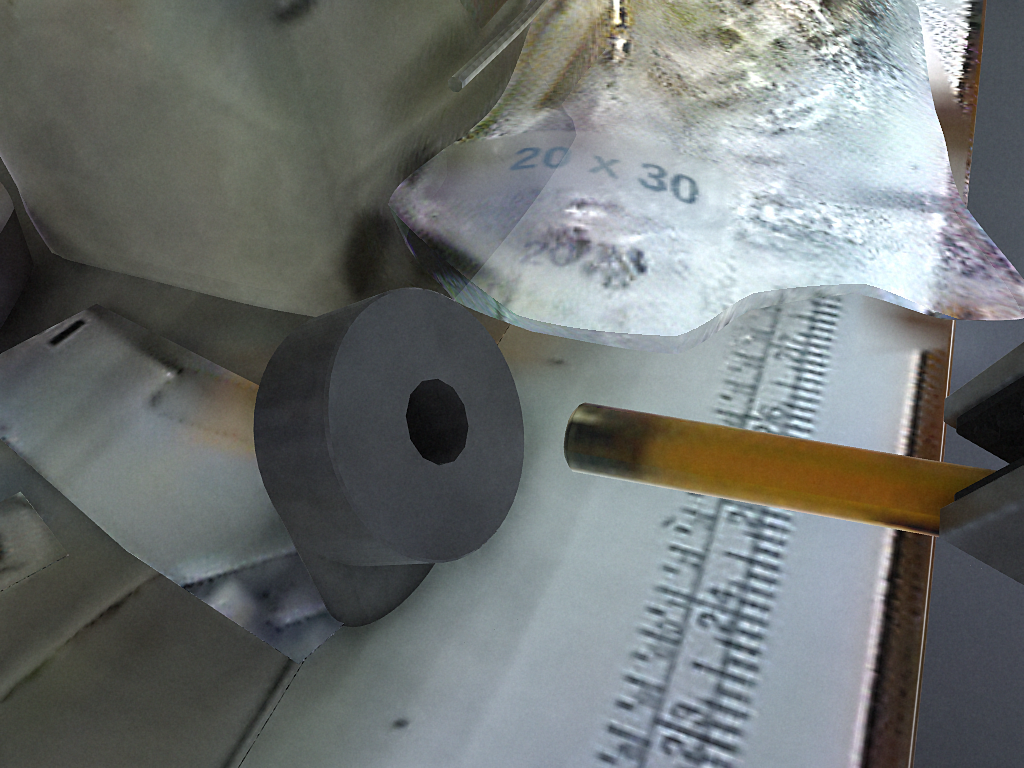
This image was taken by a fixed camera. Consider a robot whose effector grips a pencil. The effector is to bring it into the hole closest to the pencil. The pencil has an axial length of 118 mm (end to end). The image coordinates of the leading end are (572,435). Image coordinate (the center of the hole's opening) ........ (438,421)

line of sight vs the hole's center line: 46°
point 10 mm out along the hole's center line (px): (479,413)
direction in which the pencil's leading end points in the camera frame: [-0.92, -0.14, 0.36]
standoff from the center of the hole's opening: 23.8 mm
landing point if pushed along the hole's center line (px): (468,452)

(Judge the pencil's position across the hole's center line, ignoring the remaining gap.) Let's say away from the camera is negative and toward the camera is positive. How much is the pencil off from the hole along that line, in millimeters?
-6.4 mm

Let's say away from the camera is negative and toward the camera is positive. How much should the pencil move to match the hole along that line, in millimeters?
+6.4 mm

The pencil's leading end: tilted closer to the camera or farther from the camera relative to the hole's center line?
closer

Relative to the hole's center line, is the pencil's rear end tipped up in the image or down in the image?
down
